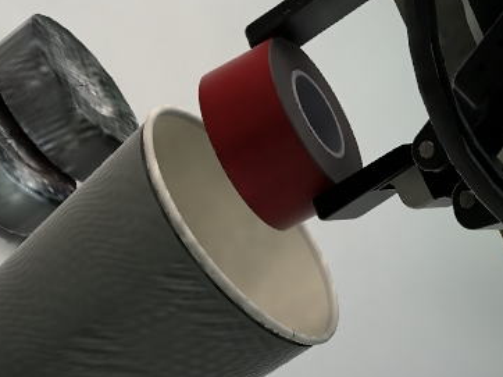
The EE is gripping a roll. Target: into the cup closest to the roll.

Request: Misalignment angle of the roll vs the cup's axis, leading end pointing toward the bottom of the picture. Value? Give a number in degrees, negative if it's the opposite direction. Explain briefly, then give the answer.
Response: Leading end at [246, 151]
20 mm back along its center line: [302, 121]
If it were straight, that would be at [295, 111]
The difference has a component of 12.1 px toward the bottom of the picture
At about 3.37 px/mm, that's 12.1 / 3.37 = 3.6 mm
Its tail end leans asin(3.6 / 20) = 10° that way, so its leading end points toward the top of the picture
Answer: -10

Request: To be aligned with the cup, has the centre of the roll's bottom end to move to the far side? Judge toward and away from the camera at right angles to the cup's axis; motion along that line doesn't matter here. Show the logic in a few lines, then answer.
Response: Leading end at [246, 151], cup at [243, 222]
Gap along the axis ≈ 17.7 mm
Pushed straight in, it lands at [203, 186]
Its miss has a component of 8.5 px to the near side
Scale that way ≈ 1.16 px/mm
Offset = 8.5 / 1.16 = 7.3 mm
Answer: Yes
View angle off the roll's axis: 72°
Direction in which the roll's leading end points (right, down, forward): [-0.83, 0.46, 0.31]
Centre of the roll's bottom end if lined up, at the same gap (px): [286, 188]
